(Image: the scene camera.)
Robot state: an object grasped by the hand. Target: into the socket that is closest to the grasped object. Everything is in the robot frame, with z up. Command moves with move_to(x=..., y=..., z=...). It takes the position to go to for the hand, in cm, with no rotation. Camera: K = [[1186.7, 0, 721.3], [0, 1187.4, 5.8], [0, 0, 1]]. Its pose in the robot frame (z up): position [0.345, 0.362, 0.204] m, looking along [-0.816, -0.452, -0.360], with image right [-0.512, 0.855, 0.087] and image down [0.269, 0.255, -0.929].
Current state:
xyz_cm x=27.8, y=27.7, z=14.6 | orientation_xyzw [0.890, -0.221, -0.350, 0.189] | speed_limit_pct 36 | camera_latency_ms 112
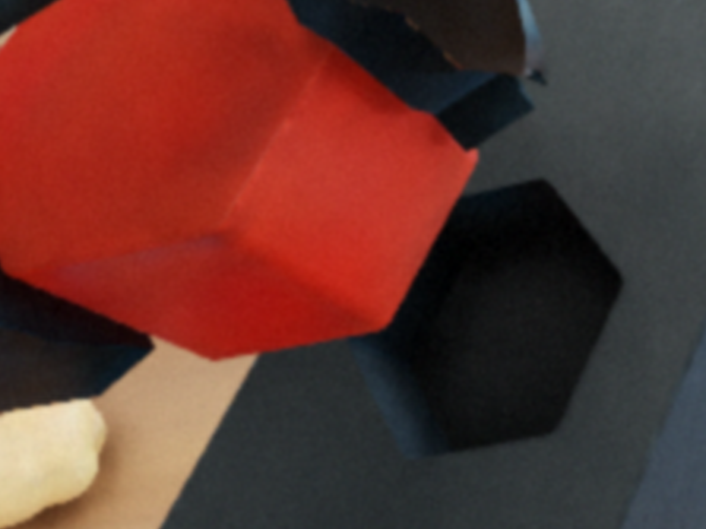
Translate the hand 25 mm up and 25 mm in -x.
move_to(x=25.3, y=27.7, z=17.1)
